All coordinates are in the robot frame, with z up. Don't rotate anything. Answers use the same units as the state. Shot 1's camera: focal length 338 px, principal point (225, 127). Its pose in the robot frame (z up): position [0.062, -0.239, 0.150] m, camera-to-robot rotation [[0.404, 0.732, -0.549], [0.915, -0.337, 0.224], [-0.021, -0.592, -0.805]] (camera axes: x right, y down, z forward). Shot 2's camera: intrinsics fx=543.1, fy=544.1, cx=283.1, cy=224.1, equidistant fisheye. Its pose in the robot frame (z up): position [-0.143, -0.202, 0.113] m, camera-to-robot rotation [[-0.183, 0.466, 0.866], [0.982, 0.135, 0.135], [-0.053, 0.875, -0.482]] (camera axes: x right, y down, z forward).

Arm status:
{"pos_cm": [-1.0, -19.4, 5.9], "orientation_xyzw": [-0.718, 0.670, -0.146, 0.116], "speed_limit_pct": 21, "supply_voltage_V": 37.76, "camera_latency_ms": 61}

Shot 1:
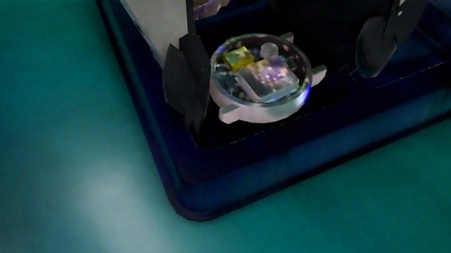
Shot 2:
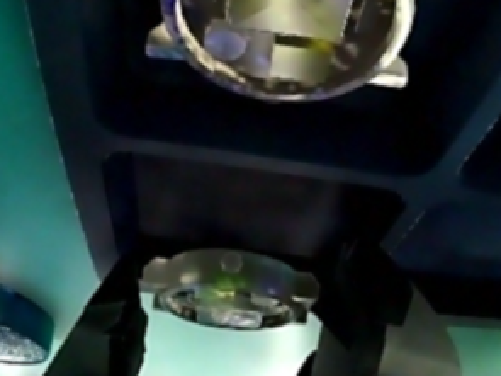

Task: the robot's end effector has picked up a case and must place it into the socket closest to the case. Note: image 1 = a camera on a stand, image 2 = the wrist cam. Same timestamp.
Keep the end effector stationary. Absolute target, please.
[-1.0, -19.4, 5.9]
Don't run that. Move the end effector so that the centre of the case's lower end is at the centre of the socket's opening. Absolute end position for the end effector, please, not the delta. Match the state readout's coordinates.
[-2.4, -19.3, 5.7]
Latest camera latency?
61 ms
